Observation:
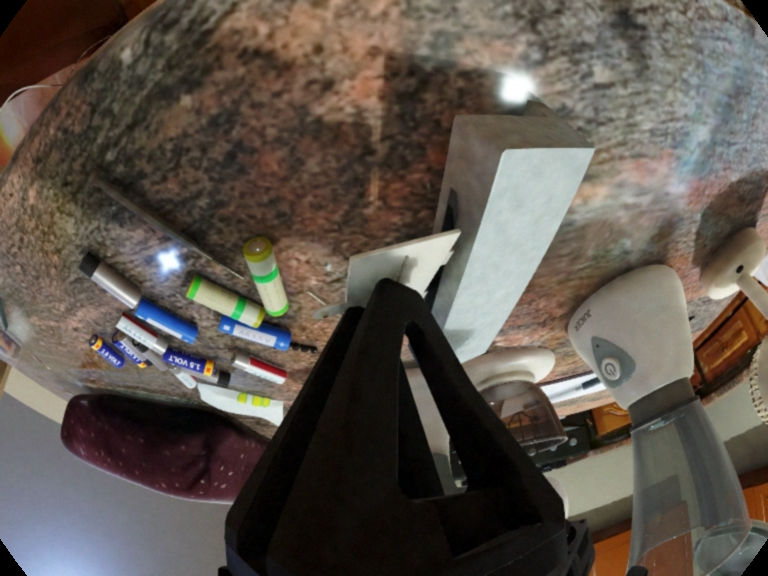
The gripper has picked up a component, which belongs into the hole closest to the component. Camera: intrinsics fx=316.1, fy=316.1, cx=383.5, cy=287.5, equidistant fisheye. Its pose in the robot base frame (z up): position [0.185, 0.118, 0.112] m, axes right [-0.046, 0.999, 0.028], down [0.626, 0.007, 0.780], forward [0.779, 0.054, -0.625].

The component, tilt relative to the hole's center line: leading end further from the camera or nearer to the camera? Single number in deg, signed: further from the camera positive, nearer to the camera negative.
1
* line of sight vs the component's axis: 63 deg
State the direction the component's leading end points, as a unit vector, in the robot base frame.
[0.01, 0.93, -0.38]
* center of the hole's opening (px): (436, 275)
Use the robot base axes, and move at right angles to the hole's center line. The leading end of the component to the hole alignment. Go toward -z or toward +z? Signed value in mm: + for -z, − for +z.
1.9
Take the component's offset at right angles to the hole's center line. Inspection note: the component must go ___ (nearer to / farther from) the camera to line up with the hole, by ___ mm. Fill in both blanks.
Farther from, 2.6 mm
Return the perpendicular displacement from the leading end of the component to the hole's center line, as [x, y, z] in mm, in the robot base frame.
[1.7, -0.7, -1.9]
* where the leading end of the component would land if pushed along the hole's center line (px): (439, 276)
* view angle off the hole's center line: 64 deg
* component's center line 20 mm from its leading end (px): (383, 294)
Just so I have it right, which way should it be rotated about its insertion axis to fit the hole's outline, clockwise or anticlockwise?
Anticlockwise
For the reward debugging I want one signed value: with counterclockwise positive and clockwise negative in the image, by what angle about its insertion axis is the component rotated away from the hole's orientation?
-14°
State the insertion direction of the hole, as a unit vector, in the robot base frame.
[0.00, 0.93, -0.36]
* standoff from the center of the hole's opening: 1.5 mm
